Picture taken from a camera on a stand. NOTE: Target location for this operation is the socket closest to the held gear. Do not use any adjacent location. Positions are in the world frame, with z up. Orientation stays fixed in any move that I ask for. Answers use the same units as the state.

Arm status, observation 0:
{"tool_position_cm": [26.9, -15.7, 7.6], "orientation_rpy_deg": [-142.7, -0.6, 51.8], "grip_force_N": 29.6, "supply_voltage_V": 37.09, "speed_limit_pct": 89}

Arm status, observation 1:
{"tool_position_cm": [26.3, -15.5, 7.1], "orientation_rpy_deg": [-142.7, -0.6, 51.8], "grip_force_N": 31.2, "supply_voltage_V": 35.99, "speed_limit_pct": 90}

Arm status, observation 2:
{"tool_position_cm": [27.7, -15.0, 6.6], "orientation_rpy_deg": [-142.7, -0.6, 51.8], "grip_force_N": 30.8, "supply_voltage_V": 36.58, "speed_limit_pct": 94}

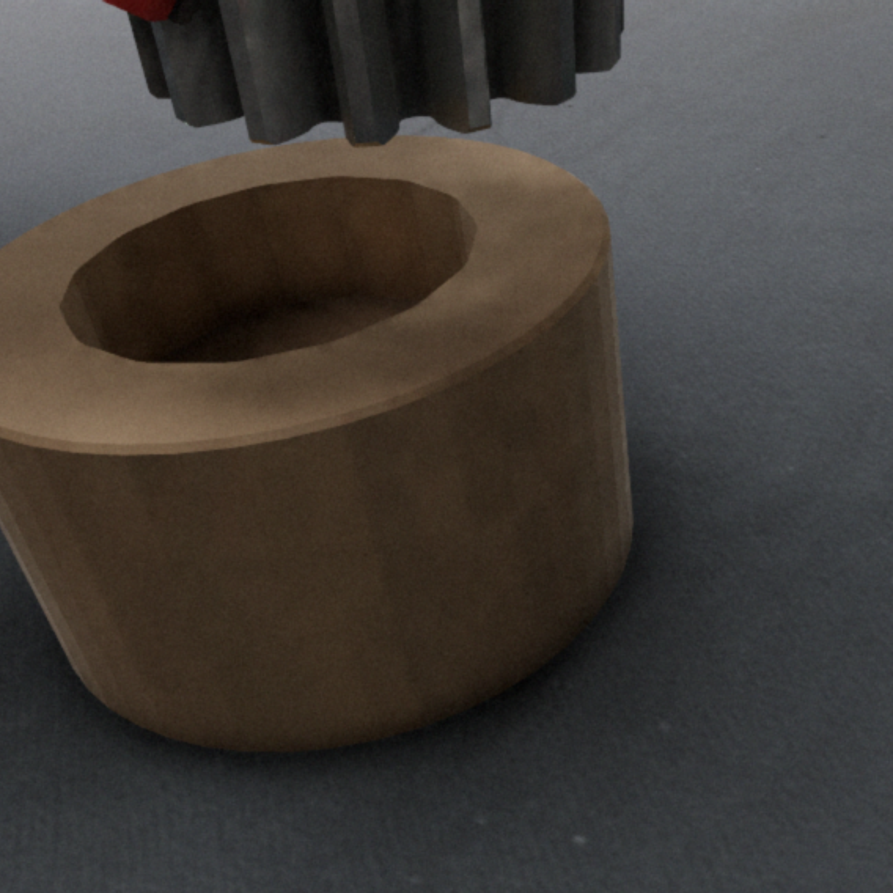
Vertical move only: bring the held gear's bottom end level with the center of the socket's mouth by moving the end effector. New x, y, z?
[27.7, -15.0, 4.6]

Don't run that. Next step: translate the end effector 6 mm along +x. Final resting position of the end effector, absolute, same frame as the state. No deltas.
[28.3, -15.0, 6.6]
